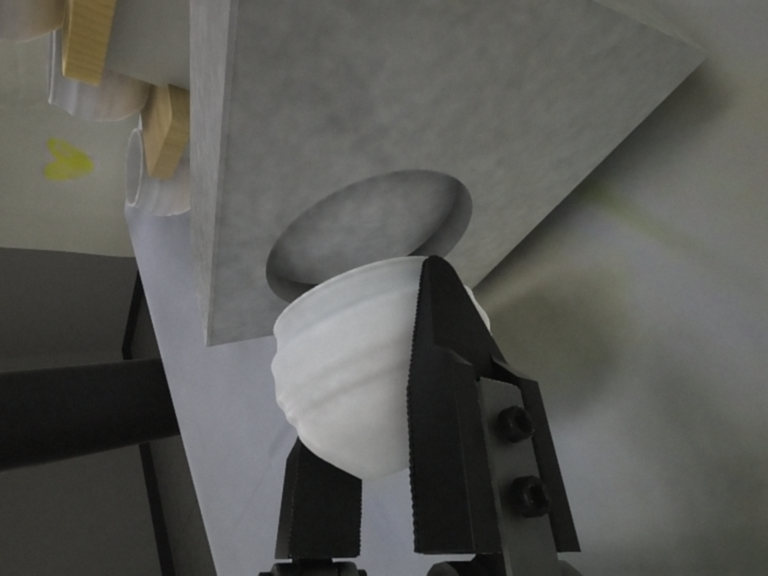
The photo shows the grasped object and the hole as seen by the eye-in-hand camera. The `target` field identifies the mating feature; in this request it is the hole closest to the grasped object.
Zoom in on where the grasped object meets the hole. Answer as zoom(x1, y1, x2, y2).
zoom(20, 50, 490, 520)
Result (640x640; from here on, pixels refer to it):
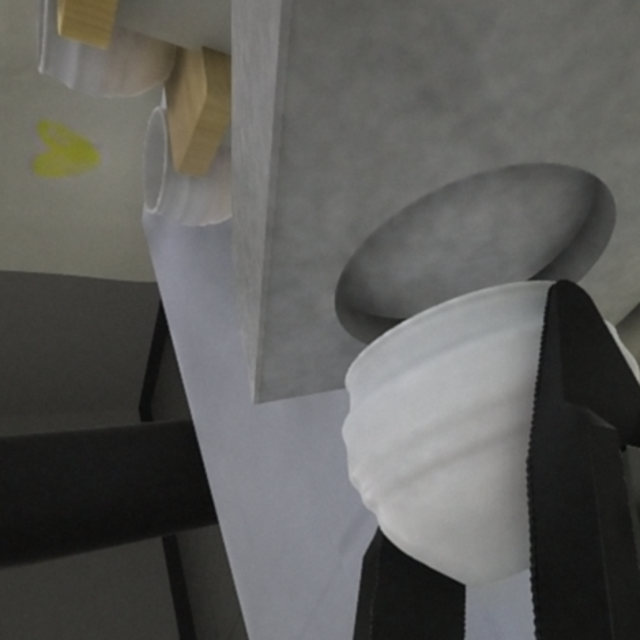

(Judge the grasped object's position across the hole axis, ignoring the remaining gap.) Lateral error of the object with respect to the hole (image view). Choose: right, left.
Left

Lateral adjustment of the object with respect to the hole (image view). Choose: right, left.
Right

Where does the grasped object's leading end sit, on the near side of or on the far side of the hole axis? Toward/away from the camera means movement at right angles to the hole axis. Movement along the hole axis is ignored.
far side

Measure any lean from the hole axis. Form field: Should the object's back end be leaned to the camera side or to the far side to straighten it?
The back end should be leaned 3.8° to the camera side.

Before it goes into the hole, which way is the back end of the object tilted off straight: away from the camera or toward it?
The back end is tilted 3.8° away from the camera.
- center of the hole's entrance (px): [482, 275]
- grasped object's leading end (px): [467, 346]
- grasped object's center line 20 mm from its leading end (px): [500, 431]
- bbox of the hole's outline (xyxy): [335, 162, 615, 351]
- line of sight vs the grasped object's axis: 70.1°
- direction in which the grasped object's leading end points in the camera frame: [-0.36, -0.86, 0.36]
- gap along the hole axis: 11.1 mm
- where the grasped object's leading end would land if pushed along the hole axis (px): [451, 304]
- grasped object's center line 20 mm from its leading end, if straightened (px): [501, 429]
